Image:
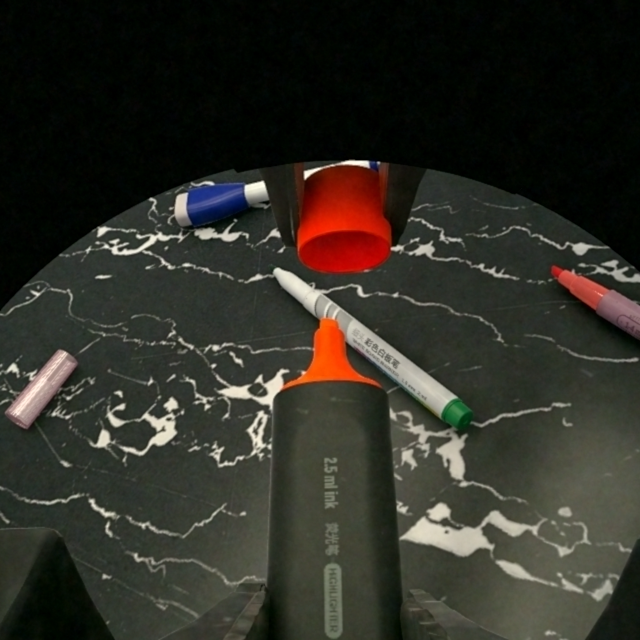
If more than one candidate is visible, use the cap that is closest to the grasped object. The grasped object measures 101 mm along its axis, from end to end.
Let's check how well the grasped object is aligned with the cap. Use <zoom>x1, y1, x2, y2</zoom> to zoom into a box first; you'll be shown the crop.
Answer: <zoom>190, 190, 440, 440</zoom>
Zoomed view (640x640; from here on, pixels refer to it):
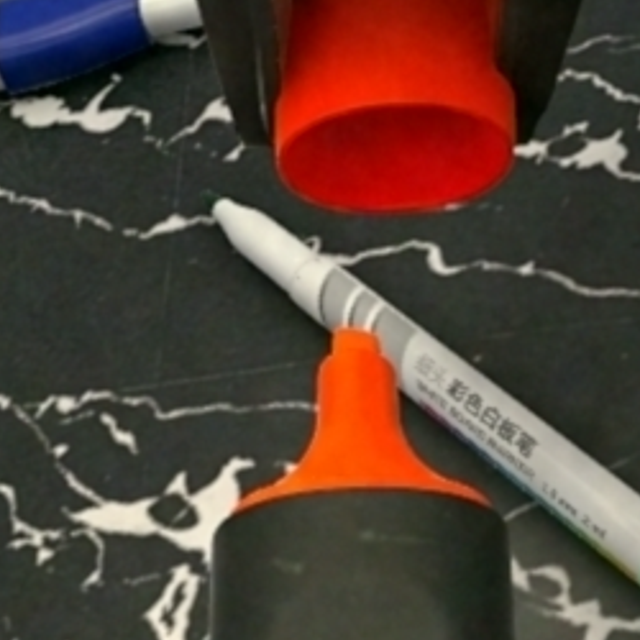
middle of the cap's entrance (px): [395, 159]
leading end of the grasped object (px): [356, 327]
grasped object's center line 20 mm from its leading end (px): [358, 481]
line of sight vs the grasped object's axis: 46.7°
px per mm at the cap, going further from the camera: 6.6
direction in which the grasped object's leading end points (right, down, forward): [0.00, -0.73, 0.68]
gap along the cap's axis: 27.4 mm
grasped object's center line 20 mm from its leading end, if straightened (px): [355, 483]
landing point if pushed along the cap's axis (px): [356, 145]

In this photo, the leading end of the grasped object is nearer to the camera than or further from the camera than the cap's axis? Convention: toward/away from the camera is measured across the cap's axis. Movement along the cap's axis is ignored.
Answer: nearer

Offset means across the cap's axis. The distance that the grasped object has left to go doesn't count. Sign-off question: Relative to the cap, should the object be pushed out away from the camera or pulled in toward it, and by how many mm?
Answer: Out away from the camera, 2.2 mm
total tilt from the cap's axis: 1.2°
